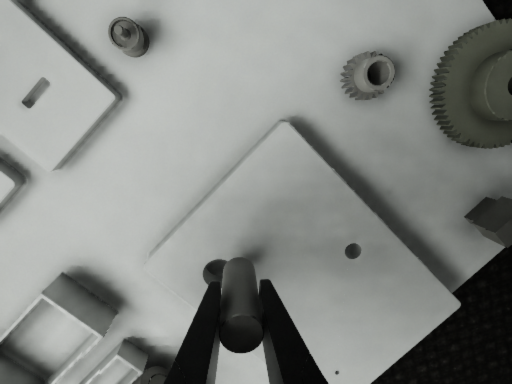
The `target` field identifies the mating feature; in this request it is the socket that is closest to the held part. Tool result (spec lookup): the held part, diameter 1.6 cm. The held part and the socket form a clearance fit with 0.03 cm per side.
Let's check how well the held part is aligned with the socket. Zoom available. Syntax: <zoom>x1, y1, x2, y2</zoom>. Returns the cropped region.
<zoom>130, 220, 270, 360</zoom>
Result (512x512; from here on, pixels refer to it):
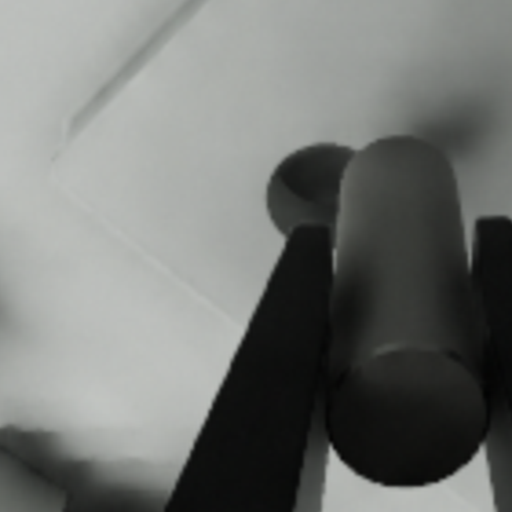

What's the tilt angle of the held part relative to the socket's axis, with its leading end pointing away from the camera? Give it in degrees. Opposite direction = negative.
2

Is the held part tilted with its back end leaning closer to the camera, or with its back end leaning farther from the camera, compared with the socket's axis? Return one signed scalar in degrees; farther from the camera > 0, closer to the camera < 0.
-2

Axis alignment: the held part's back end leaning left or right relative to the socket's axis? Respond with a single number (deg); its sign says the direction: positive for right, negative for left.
-1

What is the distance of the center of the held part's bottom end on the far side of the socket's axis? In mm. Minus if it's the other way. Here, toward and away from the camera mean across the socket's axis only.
-6

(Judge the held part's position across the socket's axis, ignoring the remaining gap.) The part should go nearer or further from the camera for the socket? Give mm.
Further, 6 mm.
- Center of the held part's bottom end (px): (398, 188)
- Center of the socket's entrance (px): (325, 197)
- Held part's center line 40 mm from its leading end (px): (406, 361)
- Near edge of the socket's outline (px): (325, 144)
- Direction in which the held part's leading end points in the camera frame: [-0.07, -0.21, 0.98]
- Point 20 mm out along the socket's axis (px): (320, 273)
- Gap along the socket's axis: 9 mm
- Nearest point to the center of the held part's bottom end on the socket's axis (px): (323, 228)
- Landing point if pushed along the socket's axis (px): (397, 159)
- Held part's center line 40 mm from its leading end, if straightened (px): (409, 372)
